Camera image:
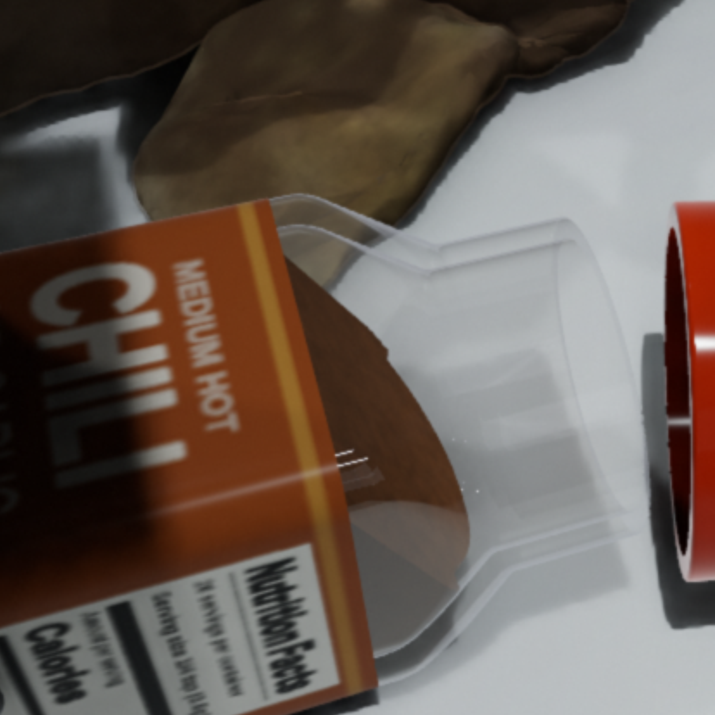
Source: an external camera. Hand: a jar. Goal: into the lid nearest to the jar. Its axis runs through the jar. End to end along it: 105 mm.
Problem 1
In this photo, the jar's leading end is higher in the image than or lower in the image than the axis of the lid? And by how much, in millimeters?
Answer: 2.2 mm higher
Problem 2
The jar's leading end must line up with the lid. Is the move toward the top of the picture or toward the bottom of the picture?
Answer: down
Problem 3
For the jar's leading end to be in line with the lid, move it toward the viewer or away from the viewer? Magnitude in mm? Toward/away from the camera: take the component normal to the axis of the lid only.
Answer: Hard to tell from this view: somewhere between 5.0 mm toward and 9.0 mm away. A closer look or another angle would help.
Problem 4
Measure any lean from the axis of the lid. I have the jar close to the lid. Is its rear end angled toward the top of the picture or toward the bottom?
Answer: Bottom
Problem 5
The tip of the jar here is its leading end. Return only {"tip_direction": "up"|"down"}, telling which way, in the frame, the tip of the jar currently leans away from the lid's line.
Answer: {"tip_direction": "up"}
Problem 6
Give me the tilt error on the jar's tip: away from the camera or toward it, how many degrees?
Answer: Away from the camera, 10°
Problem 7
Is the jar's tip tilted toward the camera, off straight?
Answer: No.
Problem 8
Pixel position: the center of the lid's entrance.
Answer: [678, 389]
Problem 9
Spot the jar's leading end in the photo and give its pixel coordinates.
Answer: [600, 374]
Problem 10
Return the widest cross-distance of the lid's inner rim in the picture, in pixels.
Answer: 328
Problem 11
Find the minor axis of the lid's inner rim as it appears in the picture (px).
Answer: 20
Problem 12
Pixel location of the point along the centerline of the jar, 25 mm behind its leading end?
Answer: [381, 430]
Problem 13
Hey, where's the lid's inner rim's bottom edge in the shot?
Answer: [685, 558]
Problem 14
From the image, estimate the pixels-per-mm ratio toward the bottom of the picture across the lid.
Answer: 8.7
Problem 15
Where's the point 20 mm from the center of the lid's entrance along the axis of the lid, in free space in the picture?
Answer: [502, 398]
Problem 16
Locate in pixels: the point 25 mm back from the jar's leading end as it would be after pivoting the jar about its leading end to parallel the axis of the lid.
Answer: [376, 385]
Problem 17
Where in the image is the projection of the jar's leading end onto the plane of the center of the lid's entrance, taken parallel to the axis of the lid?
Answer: [677, 370]
